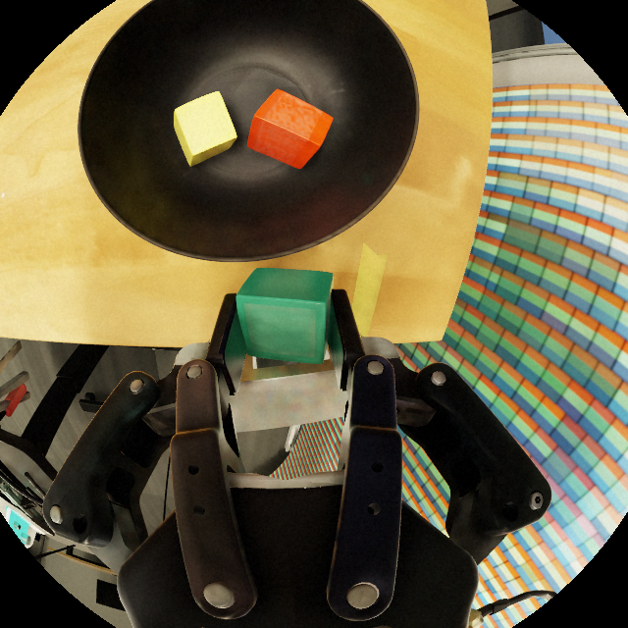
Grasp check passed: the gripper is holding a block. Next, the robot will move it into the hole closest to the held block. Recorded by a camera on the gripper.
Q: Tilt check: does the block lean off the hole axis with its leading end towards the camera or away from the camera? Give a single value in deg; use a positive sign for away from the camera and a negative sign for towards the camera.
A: 10

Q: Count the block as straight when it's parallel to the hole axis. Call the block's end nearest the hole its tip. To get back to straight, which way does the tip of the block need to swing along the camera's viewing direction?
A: Toward the camera

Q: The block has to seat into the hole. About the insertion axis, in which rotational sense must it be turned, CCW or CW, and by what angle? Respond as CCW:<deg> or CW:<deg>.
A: CCW:19

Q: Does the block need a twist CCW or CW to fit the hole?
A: It needs a 19° twist CCW.

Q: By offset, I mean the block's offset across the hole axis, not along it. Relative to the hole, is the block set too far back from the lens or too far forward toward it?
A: Too far forward toward the lens, 3.3 mm.

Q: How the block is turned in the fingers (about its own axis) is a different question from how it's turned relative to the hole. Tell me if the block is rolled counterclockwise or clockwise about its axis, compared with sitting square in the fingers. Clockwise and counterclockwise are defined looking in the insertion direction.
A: clockwise
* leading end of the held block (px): (290, 344)
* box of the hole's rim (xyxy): [251, 331, 333, 368]
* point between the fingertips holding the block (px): (286, 308)
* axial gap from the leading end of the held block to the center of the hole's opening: 4.4 mm
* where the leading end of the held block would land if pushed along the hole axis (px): (290, 352)
